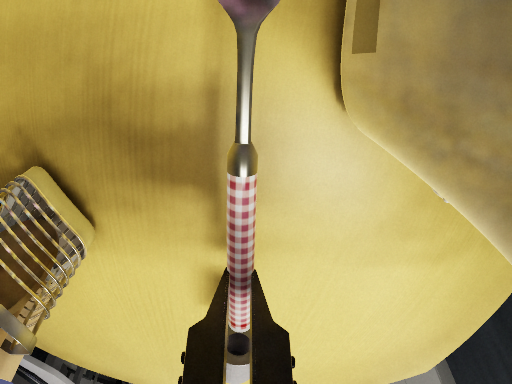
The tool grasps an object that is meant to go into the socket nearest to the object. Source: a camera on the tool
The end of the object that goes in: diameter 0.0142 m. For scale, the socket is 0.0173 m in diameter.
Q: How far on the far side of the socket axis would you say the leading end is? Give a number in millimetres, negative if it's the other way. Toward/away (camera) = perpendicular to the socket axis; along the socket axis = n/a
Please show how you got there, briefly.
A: Leading end at [240, 323], socket at [238, 344]
Gap along the axis ≈ 22.8 mm
Pushed straight in, it lands at [237, 340]
Its miss has a component of 3.8 px further from the camera
Scale that way ≈ 1.29 px/mm
Offset = 3.8 / 1.29 = 2.9 mm
Answer: +2.9
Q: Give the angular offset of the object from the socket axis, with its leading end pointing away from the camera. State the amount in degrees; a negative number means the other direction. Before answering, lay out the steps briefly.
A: If it were straight, the object would be seen about 31° from end-on
It's seen about 30° from end-on
Its rear end leans 31 - 30 = 1° nearer to the camera, so its leading end points further from the camera
Answer: +1
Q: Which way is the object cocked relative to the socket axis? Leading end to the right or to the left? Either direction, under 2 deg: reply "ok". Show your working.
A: Leading end at [240, 323]
50 mm back along its center line: [240, 267]
If it were straight, that would be at [249, 267]
The difference has a component of 8.2 px to the left
At about 2.23 px/mm, that's 8.2 / 2.23 = 3.7 mm
Its rear end leans asin(3.7 / 50) = 4° that way, so its leading end points to the right
Answer: Right
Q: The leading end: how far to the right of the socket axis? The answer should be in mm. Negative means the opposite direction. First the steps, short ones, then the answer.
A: Leading end at [240, 323], socket at [238, 344]
Gap along the axis ≈ 22.8 mm
Pushed straight in, it lands at [237, 340]
Its miss has a component of 0.9 px to the left
Scale that way ≈ 1.53 px/mm
Offset = 0.9 / 1.53 = 0.6 mm
Answer: -0.6
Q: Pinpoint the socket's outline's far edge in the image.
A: [239, 333]
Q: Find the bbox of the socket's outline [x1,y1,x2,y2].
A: [224, 333, 251, 355]
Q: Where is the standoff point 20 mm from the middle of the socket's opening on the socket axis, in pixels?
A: [240, 330]
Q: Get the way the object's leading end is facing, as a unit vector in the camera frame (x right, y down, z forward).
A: [-0.05, 0.87, 0.49]
